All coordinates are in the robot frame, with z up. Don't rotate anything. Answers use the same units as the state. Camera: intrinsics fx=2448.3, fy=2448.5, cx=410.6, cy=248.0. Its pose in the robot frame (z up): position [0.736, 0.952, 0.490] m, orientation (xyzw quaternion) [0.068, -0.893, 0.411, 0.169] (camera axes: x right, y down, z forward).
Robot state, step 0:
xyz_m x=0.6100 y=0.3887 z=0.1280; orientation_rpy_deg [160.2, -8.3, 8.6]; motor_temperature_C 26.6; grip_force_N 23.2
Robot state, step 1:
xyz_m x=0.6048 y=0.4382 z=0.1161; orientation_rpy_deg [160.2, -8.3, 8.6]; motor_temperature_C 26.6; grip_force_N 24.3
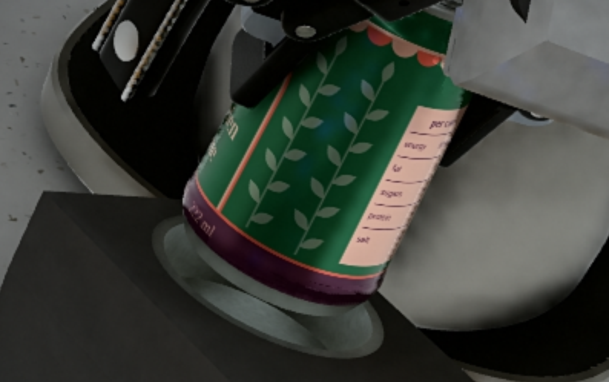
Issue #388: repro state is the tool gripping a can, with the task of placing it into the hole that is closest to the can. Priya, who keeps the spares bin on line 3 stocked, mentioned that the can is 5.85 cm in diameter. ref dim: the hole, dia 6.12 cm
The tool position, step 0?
x=0.6100 y=0.3887 z=0.1280
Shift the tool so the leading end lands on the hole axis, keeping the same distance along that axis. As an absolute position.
x=0.6034 y=0.4423 z=0.1171
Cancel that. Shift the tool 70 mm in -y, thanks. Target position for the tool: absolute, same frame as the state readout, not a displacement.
x=0.6048 y=0.3682 z=0.1161
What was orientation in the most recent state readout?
[160.2, -8.3, 8.6]
